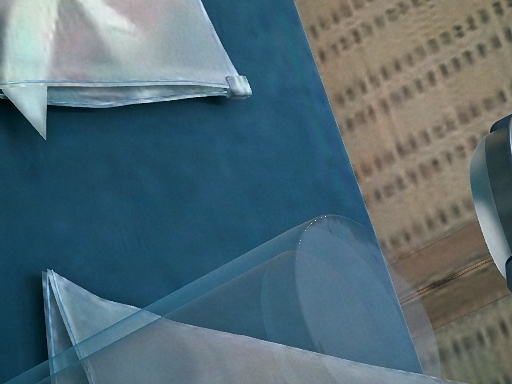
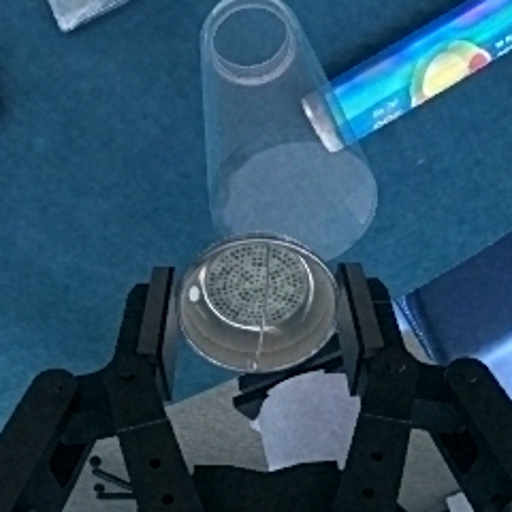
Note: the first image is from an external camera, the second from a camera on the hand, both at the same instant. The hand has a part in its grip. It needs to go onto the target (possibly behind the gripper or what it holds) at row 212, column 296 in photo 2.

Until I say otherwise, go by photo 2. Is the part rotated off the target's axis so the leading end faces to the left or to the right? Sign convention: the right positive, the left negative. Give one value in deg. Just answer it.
+1
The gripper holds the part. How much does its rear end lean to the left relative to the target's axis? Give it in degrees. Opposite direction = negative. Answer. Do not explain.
+1
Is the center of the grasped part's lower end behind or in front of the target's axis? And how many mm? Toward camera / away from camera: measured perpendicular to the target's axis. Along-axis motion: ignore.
6.4 mm in front
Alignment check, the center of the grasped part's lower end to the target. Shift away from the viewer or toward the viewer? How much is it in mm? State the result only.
6.4 mm away
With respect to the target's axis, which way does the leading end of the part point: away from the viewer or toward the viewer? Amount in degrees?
17° away
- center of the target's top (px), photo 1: (371, 319)
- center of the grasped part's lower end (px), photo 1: (490, 220)
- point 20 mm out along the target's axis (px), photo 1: (427, 292)
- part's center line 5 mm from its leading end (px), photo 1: (507, 215)
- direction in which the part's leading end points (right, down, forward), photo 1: [-0.91, 0.29, 0.31]
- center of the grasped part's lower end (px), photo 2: (256, 286)
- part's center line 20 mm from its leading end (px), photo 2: (258, 321)
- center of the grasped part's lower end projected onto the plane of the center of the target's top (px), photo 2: (245, 210)
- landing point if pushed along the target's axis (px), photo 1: (381, 274)
